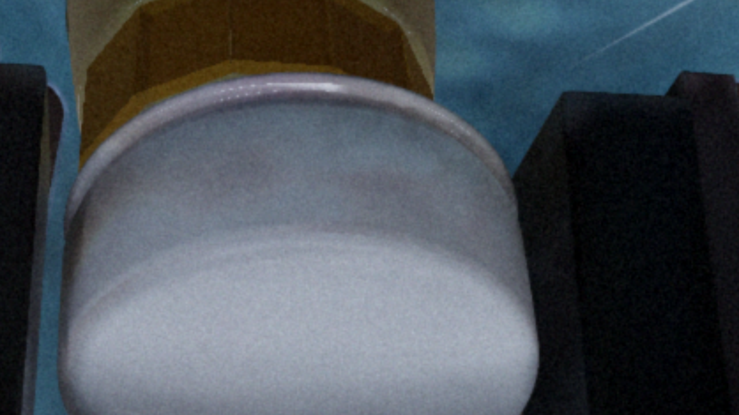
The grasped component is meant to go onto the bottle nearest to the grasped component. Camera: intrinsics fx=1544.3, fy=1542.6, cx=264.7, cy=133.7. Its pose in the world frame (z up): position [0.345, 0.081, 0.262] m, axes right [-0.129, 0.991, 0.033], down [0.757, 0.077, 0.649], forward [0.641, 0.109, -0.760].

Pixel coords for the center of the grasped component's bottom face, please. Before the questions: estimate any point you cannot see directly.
[290, 229]
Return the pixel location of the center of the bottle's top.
[260, 205]
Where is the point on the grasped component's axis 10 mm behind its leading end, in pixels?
[295, 322]
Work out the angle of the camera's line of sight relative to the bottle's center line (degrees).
43 degrees
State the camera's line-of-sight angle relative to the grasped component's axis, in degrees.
50 degrees
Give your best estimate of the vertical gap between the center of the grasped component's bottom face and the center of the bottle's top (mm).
3.2 mm
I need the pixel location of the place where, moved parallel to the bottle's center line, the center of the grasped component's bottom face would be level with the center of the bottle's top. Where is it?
[289, 203]
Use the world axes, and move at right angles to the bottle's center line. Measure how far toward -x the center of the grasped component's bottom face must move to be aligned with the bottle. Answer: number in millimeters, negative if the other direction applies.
-0.5
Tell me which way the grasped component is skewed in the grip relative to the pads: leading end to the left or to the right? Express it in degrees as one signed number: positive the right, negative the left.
0
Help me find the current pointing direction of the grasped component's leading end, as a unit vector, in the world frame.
[-0.10, -0.01, -0.99]
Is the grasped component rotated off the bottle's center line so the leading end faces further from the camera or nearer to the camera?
Nearer
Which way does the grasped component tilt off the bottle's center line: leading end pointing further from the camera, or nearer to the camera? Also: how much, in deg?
Nearer, 6 degrees
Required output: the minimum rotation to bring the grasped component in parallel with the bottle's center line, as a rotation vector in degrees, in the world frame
[0, -6, 0]
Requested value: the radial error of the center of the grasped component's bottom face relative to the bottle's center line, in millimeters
2.6 mm
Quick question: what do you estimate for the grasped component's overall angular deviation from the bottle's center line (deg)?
6 degrees
